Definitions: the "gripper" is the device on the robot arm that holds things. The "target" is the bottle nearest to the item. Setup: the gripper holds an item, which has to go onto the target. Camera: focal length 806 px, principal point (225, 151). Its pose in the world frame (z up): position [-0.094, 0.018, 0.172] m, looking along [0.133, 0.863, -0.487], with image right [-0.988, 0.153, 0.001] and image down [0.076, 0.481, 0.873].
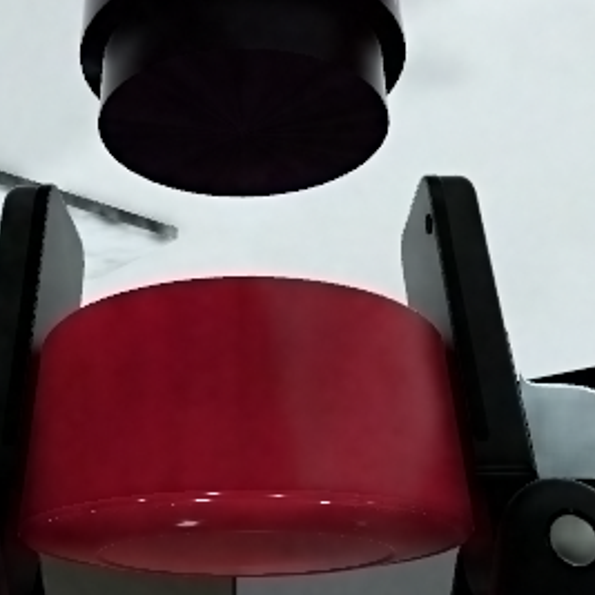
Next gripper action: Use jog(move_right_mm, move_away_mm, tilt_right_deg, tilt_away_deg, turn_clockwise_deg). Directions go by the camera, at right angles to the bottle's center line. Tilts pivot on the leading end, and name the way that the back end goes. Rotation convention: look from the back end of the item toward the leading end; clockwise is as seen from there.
jog(0.6, -0.3, 0, 5, 0)
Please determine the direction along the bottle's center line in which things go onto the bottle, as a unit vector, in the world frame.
[0.00, 0.00, -1.00]
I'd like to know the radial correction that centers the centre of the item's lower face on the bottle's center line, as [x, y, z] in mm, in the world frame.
[-0.6, -0.2, 0.0]
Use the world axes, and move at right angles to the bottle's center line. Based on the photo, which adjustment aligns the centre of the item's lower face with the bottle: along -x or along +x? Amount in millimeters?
-x, 0.6 mm
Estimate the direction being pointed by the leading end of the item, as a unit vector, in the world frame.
[0.02, 0.09, -1.00]
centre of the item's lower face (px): (242, 360)
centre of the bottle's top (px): (243, 134)
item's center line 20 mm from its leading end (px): (245, 533)
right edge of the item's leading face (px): (439, 358)
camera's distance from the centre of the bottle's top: 11.8 cm
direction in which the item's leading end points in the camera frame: [0.00, -0.83, 0.56]
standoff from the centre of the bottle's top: 33.0 mm
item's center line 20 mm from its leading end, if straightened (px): (244, 535)
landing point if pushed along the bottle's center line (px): (239, 135)
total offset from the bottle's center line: 0.6 mm
